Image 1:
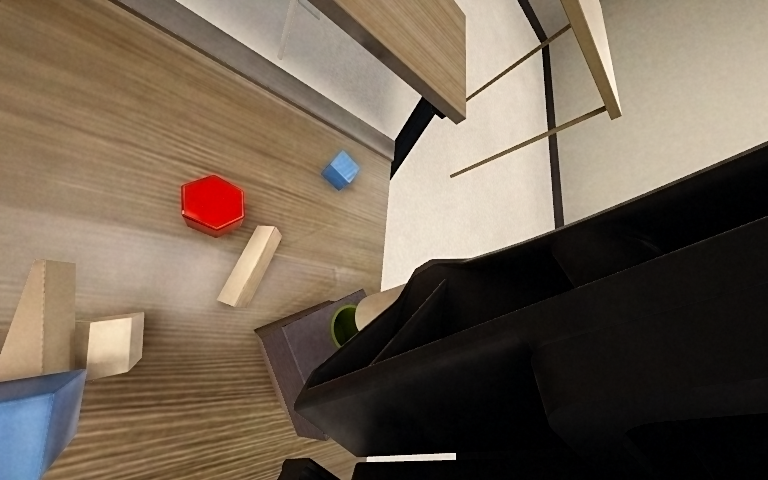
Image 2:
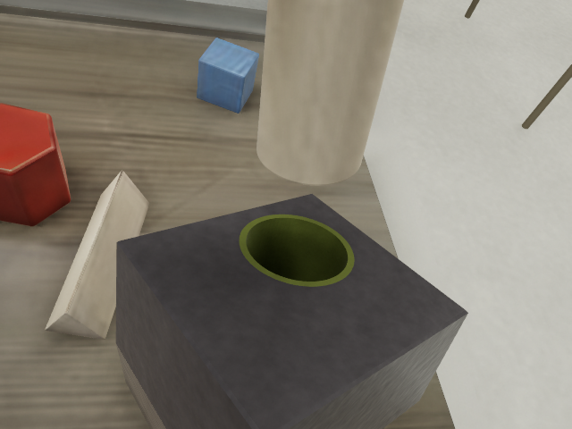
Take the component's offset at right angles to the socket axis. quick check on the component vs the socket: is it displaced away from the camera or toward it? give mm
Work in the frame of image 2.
toward the camera, 0.9 mm
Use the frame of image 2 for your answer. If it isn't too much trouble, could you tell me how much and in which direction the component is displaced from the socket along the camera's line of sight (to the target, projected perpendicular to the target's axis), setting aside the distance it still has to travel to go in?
0.9 mm toward the camera
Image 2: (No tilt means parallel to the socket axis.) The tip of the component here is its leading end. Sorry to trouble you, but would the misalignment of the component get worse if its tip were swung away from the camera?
Yes
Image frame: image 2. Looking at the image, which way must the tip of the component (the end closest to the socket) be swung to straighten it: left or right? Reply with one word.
left
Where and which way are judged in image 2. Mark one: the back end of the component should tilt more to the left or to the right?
right
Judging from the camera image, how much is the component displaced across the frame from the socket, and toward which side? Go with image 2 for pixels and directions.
3.6 mm toward the left
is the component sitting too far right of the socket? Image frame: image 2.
no
